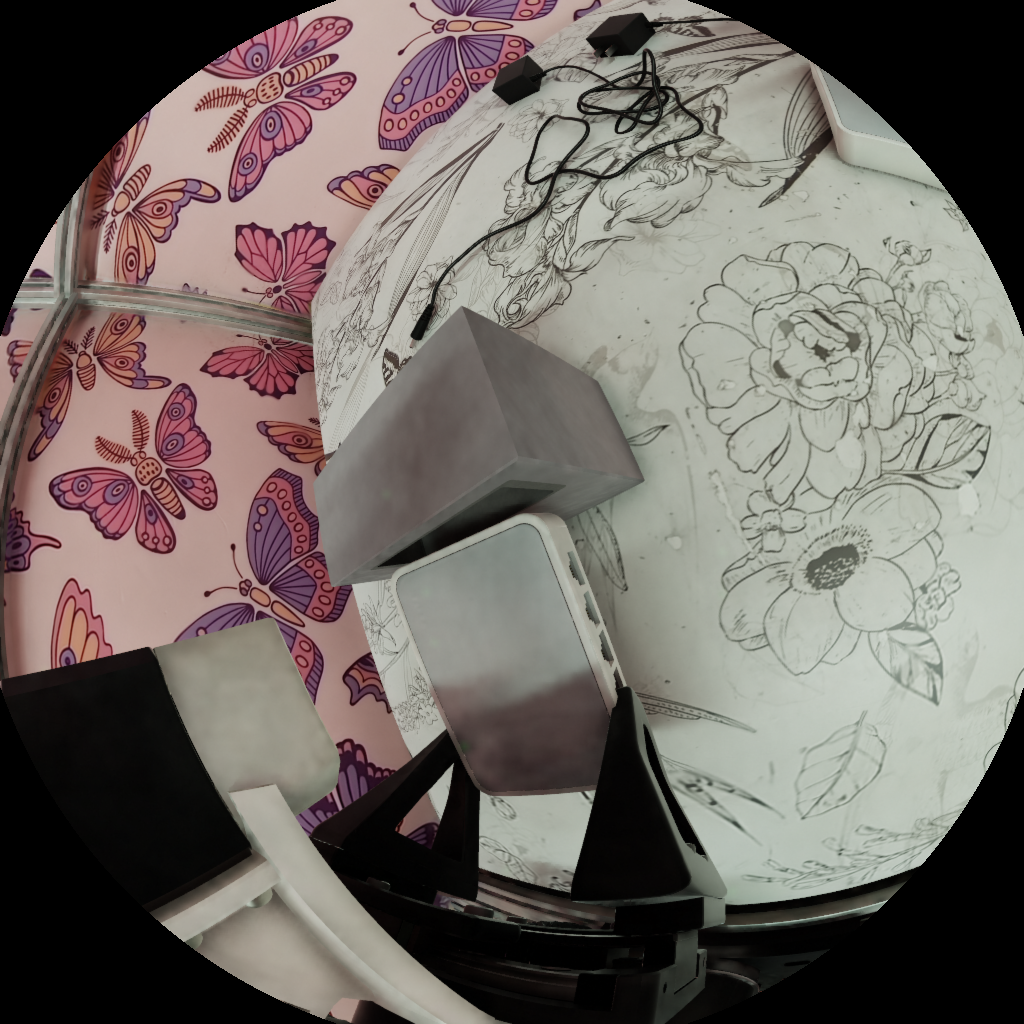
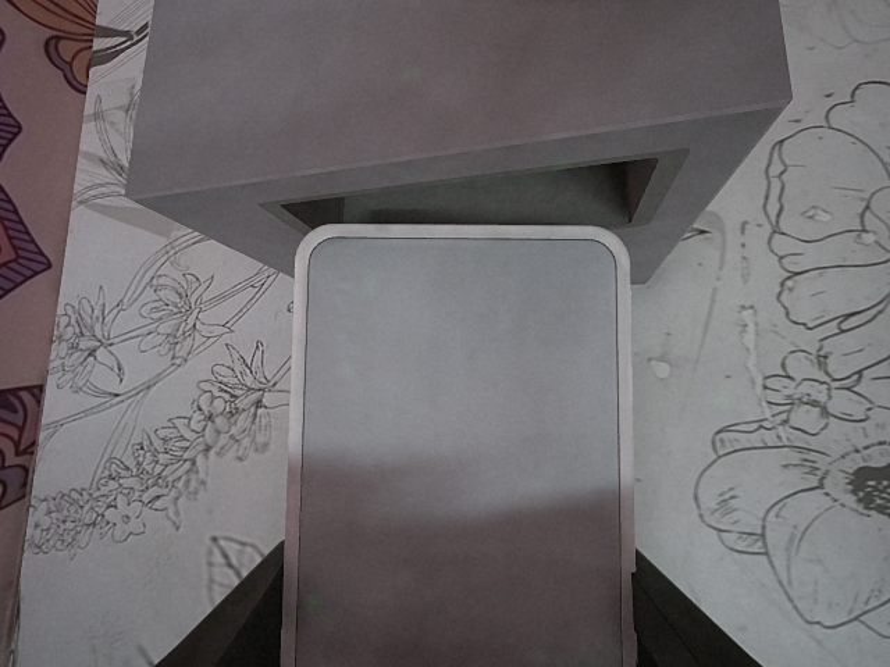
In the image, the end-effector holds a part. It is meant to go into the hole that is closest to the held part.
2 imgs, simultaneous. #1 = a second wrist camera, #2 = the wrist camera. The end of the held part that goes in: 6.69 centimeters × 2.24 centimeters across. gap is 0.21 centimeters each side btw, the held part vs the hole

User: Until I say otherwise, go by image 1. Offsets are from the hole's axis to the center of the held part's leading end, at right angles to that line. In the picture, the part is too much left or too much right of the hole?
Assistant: Too much right

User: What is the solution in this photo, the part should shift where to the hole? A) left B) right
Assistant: A

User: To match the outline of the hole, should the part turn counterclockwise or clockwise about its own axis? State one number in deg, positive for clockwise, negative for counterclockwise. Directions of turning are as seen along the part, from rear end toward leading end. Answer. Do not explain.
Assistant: -14.0

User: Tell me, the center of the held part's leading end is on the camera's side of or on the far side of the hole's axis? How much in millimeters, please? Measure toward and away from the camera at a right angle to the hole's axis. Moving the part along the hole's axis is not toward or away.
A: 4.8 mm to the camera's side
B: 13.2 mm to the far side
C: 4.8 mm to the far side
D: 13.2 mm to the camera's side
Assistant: C

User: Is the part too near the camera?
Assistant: No

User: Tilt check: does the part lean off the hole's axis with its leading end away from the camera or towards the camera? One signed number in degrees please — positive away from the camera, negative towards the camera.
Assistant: -4.7

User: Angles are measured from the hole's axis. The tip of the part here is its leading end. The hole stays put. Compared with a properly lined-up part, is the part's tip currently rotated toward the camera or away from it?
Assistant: The tip is rotated 4.7° toward the camera.

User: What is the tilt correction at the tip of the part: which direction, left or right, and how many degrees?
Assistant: Right, 2.9°

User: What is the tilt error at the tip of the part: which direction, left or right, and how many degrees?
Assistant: Left, 2.9°
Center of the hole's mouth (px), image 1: (456, 533)
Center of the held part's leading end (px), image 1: (467, 542)
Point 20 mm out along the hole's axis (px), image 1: (473, 588)
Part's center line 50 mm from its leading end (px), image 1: (516, 671)
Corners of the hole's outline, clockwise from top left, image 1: (376, 567), (502, 486), (556, 490), (429, 560)
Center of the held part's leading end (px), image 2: (460, 239)
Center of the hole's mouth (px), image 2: (461, 215)
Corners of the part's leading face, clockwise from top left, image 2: (311, 222), (614, 224), (579, 253), (340, 251)
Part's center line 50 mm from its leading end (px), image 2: (458, 465)
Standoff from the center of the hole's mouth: 3.1 mm
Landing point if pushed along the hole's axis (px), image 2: (460, 226)
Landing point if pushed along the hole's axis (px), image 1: (464, 534)
